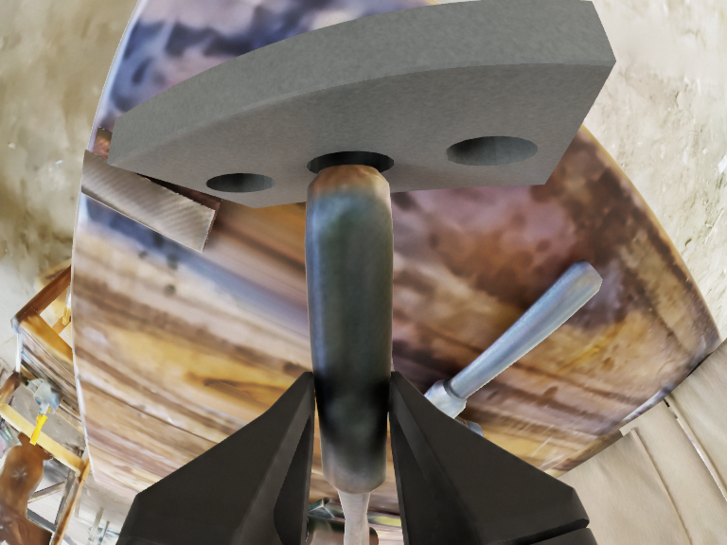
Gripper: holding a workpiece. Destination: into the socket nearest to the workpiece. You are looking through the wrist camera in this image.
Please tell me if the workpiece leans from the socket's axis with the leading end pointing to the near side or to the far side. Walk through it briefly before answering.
If it were straight, the workpiece would be seen about 71° from end-on
It's seen about 74° from end-on
Its rear end leans 74 - 71 = 3° to the far side, so its leading end points to the near side
So: Near side

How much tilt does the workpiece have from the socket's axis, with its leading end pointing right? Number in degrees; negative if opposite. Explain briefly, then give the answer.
Leading end at (347, 171)
50 mm back along its center line: (350, 326)
If it were straight, that would be at (349, 327)
The difference has a component of 1.1 px right
At about 3.16 px/mm, that's 1.1 / 3.16 = 0.3 mm
Its rear end leans asin(0.3 / 50) = 0° that way
So: 0

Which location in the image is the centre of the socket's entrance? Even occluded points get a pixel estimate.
(349, 165)

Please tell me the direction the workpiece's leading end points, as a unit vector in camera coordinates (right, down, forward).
[-0.02, -1.00, -0.02]

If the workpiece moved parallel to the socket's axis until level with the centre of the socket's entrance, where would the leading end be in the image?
(347, 168)
